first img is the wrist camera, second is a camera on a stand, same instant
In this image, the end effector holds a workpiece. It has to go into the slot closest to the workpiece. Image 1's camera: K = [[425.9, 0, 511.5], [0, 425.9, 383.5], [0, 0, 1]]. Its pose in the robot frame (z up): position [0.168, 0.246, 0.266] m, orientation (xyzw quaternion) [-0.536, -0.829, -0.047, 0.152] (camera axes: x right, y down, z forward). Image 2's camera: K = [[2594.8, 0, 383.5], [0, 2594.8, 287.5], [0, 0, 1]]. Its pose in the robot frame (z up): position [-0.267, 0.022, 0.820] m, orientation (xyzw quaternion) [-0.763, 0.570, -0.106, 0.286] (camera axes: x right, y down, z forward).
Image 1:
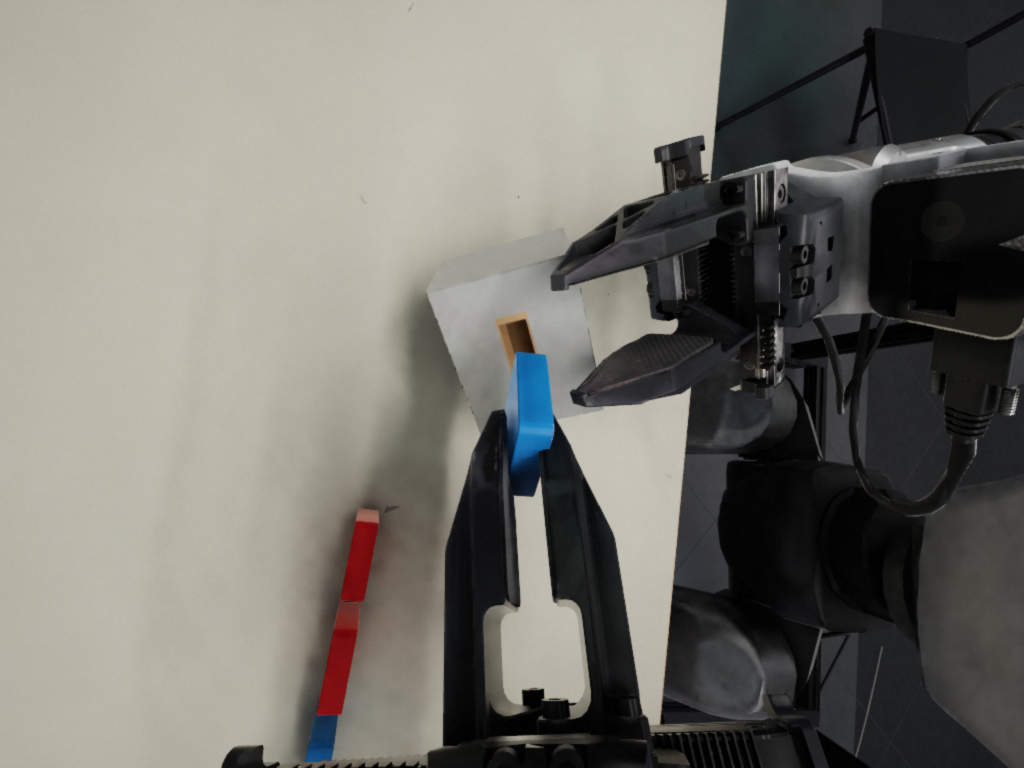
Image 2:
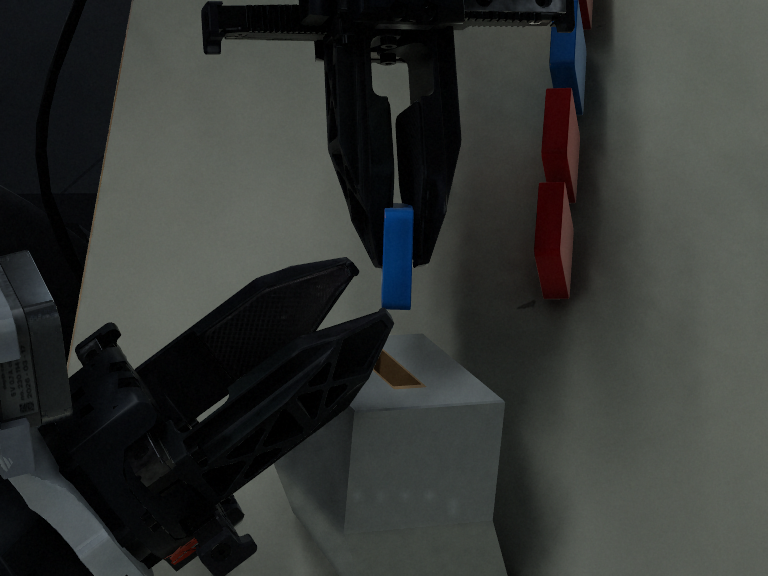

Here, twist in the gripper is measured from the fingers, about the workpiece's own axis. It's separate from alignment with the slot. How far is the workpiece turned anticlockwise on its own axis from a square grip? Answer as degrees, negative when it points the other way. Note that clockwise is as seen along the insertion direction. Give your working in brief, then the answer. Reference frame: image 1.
Across its leading end, its midline runs from [509, 386] to [536, 388]
Square in the fingers, that would run from [509, 388] to [537, 386]
So it's rolled about 14° clockwise
=> -14

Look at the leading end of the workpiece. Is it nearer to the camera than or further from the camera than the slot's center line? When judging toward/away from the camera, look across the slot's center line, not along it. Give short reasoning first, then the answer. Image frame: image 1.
Image 1: leading end at [523, 387], slot at [523, 361]
Image 2: leading end at [395, 305], slot at [387, 367]
Let g be the gap along the axis, d the offset away from image 1's camera, and s the offset to the right in image 1
s ≈ -0.3 mm
In image 1 it looks 8.6 mm out along the axis: 0.47 g + 0.88 d = 8.6
In image 2 it looks 20.5 mm out along the axis: 0.94 g + 0.33 d - 0.07 s = 20.5
Solving: g = 22.6 mm, d = -2.3 mm
=> nearer

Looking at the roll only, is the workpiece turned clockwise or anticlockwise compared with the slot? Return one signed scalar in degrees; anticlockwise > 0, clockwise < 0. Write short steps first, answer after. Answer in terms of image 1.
Across its leading end, its midline runs from [509, 386] to [536, 388]
Matched to the slot, that would run from [509, 390] to [536, 384]
So it's rolled about 23° clockwise
=> -23

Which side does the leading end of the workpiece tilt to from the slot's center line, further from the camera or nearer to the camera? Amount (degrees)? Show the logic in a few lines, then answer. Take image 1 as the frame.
If it were straight, the workpiece would be seen about 31° from end-on
It's seen about 44° from end-on
Its rear end leans 44 - 31 = 13° further from the camera, so its leading end points nearer to the camera
=> nearer, 13 degrees
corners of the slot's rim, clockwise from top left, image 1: [498, 325], [525, 318], [546, 394], [521, 399]
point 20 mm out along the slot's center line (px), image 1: [524, 389]
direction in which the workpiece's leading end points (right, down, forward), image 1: [-0.01, -0.69, 0.73]
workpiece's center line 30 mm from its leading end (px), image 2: [398, 212]
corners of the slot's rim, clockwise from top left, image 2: [354, 351], [381, 349], [421, 384], [393, 386]
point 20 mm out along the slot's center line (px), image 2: [392, 310]
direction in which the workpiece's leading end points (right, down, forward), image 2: [-0.03, 0.99, 0.11]
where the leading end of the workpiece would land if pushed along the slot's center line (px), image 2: [389, 370]
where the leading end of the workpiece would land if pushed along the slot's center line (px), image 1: [522, 356]

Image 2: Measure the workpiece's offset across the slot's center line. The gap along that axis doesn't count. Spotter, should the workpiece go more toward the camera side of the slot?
No

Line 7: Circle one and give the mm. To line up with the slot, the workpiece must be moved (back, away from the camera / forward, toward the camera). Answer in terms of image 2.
Back, away from the camera, 2.1 mm

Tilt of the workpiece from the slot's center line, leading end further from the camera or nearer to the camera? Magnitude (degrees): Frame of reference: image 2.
nearer, 12 degrees

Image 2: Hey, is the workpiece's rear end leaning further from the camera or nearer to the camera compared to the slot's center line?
further
